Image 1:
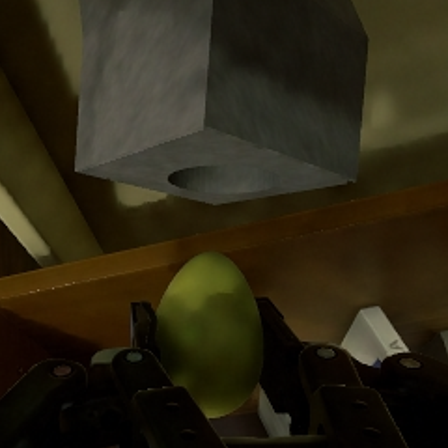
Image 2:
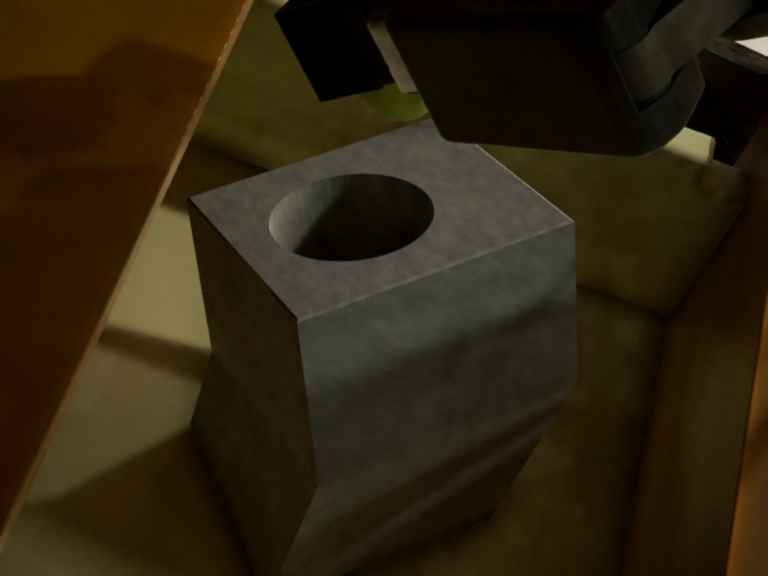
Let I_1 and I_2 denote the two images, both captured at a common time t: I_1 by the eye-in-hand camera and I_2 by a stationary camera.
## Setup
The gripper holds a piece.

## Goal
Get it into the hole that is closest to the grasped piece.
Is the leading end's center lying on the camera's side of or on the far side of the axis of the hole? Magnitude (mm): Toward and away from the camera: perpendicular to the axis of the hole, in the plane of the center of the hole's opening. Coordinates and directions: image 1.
14.5 mm to the camera's side
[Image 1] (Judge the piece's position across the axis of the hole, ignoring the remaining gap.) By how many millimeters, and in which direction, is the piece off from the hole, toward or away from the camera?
14.5 mm toward the camera
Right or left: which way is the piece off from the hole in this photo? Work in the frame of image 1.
It's off to the left.
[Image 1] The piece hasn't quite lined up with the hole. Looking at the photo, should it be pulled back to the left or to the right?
It should be pulled back to the right.
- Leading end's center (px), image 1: [211, 251]
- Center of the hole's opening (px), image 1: [223, 180]
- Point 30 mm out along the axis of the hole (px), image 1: [216, 266]
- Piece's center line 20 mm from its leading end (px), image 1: [207, 313]
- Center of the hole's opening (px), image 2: [351, 215]
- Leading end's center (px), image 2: [404, 116]
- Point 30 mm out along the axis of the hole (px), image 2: [339, 102]
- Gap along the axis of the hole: 26.4 mm
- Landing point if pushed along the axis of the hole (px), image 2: [412, 216]
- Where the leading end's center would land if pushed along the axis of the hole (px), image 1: [217, 169]
